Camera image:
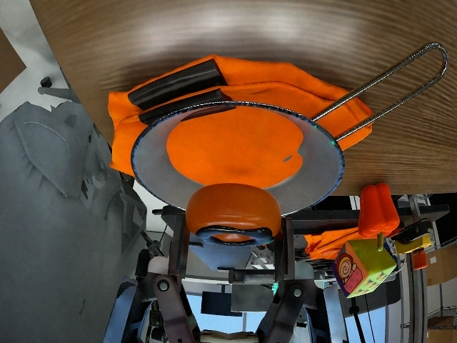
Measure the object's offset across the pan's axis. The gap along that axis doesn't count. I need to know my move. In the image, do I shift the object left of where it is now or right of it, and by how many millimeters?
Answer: Right of it, 1.3 mm

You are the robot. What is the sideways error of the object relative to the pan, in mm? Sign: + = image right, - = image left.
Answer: -1.3 mm

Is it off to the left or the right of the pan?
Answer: left

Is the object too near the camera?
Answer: No

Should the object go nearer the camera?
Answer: Yes
